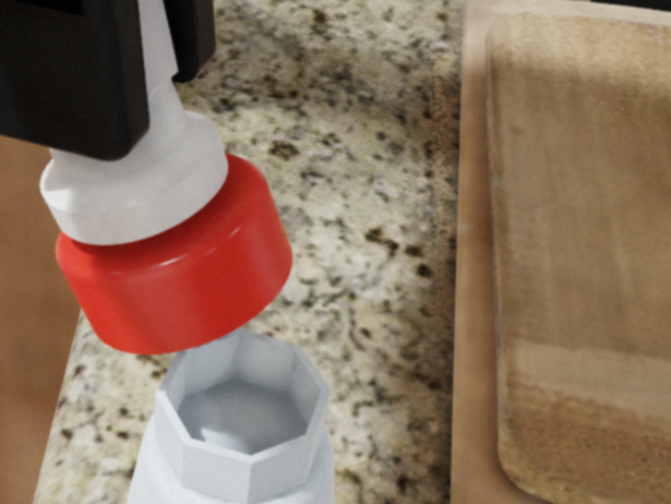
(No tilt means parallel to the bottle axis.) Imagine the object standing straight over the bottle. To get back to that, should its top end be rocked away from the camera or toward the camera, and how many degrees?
Toward the camera, 9 degrees.
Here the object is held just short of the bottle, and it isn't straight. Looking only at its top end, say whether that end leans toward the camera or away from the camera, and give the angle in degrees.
Away from the camera, 9°
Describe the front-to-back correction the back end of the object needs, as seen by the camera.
Leaning toward the camera
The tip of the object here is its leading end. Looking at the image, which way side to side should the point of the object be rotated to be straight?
Left
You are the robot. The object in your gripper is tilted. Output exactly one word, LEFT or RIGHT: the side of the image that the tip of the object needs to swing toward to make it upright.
LEFT
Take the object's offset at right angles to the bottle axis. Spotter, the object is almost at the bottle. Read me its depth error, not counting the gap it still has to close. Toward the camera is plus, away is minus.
-11 mm
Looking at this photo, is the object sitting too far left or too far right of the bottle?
It's sitting too far left.
